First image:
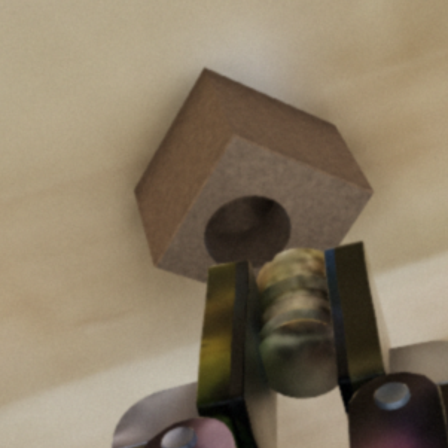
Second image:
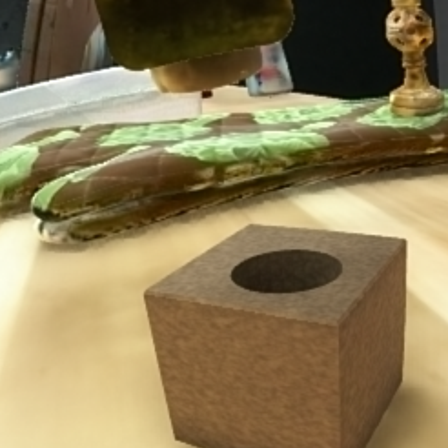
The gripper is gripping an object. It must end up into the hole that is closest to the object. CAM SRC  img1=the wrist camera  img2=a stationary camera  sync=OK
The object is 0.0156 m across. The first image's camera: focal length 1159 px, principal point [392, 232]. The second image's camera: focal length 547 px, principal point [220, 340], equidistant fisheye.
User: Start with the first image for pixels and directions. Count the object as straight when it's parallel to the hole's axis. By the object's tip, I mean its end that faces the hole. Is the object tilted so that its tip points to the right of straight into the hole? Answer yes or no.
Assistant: yes
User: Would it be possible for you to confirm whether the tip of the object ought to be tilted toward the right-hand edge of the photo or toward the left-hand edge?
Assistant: It ought to be tilted toward the left-hand edge.
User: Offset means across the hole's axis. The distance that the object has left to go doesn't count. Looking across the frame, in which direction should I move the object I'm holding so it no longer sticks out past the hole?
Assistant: To the left.
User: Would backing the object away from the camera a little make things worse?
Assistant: No
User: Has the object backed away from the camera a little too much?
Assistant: No
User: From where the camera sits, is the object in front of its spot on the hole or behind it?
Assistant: in front
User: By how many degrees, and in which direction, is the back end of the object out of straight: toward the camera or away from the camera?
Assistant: 8°, toward the camera
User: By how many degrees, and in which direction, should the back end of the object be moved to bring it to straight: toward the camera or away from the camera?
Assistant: 8°, away from the camera
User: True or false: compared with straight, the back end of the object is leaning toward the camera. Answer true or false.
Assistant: true
